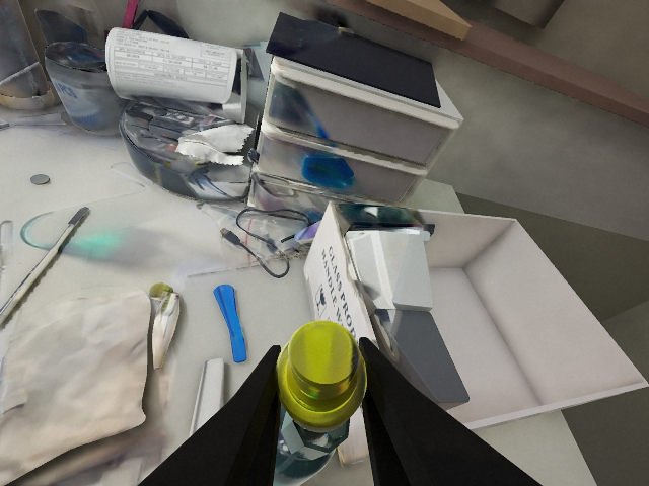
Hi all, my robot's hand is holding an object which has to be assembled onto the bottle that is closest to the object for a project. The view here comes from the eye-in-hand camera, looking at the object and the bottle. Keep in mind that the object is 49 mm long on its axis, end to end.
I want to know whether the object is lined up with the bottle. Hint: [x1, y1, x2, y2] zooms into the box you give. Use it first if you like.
[220, 246, 460, 486]
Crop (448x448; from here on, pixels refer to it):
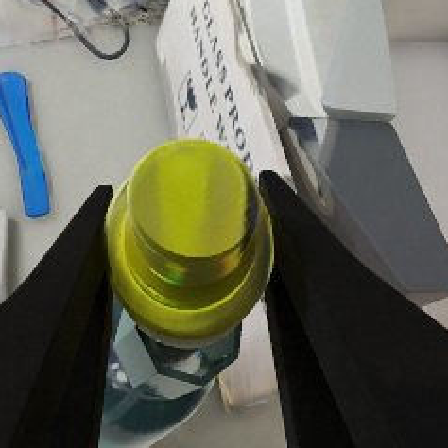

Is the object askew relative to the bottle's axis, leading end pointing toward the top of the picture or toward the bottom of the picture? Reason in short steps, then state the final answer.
Leading end at (185, 262)
30 mm back along its center line: (189, 229)
If it were straight, that would be at (239, 208)
The difference has a component of 23.7 px toward the bottom of the picture
At about 6.51 px/mm, that's 23.7 / 6.51 = 3.6 mm
Its rear end leans asin(3.6 / 30) = 7° that way, so its leading end points toward the top of the picture
Answer: up

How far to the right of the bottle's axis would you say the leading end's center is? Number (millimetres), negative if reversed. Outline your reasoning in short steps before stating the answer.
Leading end at (185, 262), bottle at (192, 317)
Gap along the axis ≈ 10.8 mm
Pushed straight on, it lands at (171, 276)
Its miss has a component of 21.5 px left
Scale that way ≈ 4.62 px/mm
Offset = 21.5 / 4.62 = 4.7 mm
Answer: -4.7

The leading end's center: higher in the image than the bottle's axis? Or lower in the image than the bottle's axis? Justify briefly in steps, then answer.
Leading end at (185, 262), bottle at (192, 317)
Gap along the axis ≈ 10.8 mm
Pushed straight on, it lands at (171, 276)
Its miss has a component of 38.8 px toward the top of the picture
Scale that way ≈ 5.32 px/mm
Offset = 38.8 / 5.32 = 7.3 mm
Answer: higher

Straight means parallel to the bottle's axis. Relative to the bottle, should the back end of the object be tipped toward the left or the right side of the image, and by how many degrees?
Toward the right side, 15 degrees

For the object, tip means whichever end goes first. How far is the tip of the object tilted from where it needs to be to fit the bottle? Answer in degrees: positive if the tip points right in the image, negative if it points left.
+15°
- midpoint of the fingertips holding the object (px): (186, 202)
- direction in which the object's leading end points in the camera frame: [-0.03, 0.56, 0.83]
